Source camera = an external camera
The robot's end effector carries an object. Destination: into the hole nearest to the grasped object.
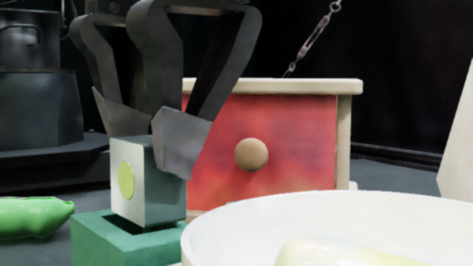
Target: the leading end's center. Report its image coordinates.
(147, 215)
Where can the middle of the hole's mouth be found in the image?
(137, 221)
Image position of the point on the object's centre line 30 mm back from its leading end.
(146, 154)
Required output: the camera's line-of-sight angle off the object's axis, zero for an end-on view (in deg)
75°
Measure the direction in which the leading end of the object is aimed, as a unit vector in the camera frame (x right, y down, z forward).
[0.00, 0.99, 0.11]
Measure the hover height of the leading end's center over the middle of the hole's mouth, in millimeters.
3 mm
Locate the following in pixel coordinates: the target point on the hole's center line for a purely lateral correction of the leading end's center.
(137, 216)
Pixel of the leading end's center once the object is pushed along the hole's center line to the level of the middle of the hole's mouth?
(147, 221)
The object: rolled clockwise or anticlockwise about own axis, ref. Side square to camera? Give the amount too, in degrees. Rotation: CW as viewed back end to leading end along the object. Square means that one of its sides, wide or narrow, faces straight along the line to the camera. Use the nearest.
anticlockwise, 26°
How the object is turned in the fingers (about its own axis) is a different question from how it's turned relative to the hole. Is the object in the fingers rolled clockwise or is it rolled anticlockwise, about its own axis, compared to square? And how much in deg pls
anticlockwise, 2°
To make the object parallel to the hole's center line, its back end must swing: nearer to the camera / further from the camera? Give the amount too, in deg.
0°
